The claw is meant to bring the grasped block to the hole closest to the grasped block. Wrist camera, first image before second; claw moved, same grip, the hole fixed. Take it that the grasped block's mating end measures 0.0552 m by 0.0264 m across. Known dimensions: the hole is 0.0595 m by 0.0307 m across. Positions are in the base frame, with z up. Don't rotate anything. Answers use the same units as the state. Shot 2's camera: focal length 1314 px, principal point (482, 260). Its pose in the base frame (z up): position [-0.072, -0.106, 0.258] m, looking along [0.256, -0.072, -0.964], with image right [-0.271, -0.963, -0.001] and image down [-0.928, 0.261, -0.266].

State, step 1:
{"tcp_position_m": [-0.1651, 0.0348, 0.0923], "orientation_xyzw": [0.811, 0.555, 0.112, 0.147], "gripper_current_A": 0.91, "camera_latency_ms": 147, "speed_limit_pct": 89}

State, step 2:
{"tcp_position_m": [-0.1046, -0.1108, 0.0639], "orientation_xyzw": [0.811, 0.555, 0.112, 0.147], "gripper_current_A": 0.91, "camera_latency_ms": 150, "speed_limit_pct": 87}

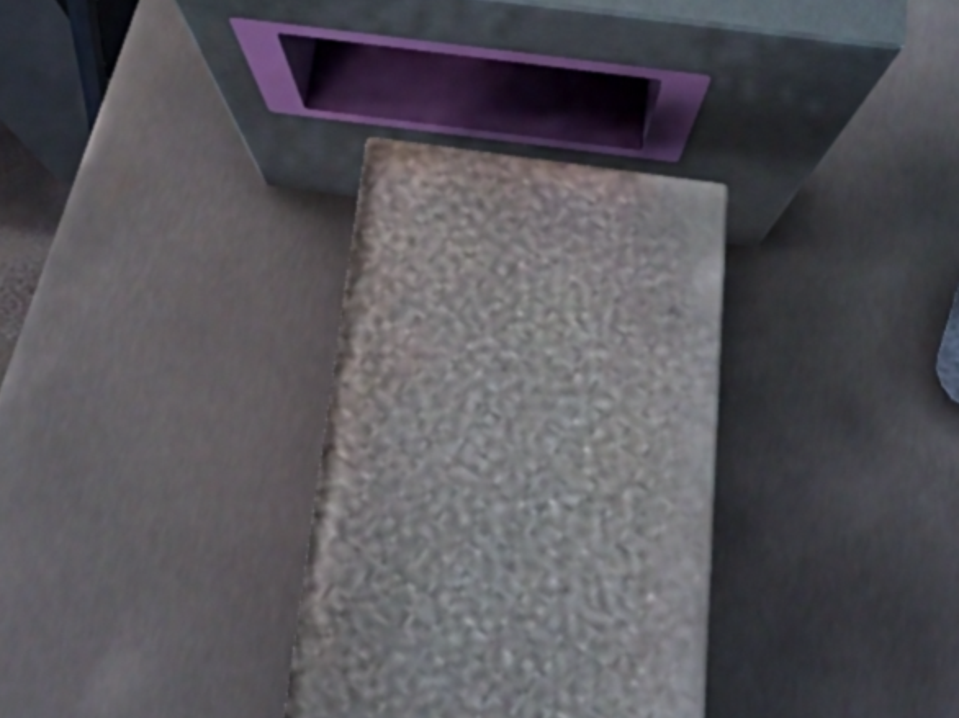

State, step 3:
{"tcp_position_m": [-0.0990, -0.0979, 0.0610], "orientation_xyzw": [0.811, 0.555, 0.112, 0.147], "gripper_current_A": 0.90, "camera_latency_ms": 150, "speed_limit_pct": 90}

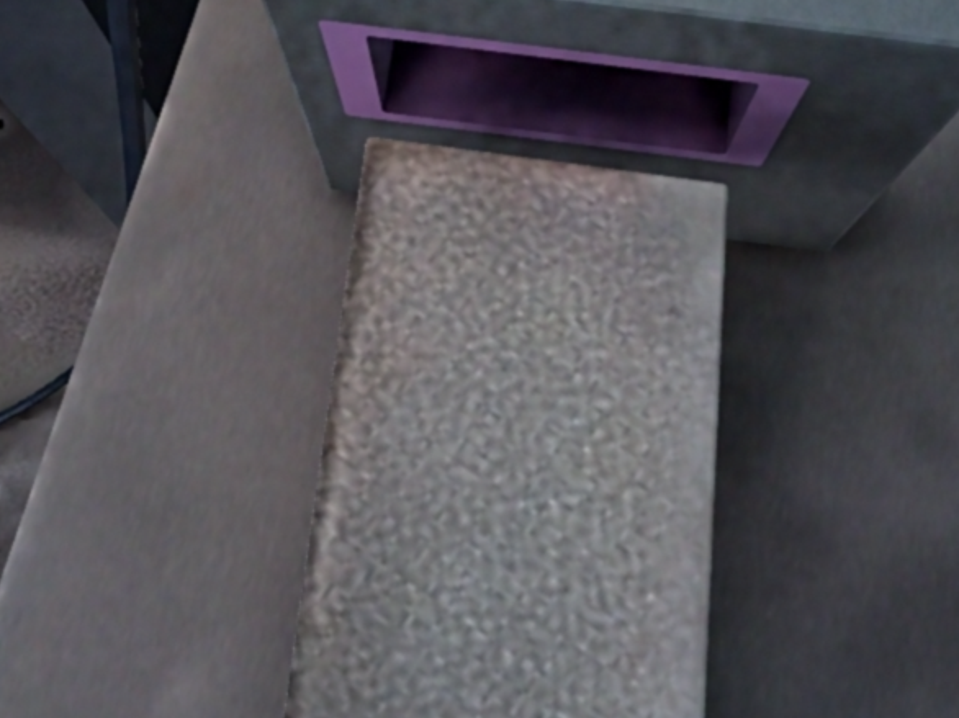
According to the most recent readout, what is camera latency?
150 ms
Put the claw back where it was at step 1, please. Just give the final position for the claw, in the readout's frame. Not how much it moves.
[-0.1651, 0.0348, 0.0923]
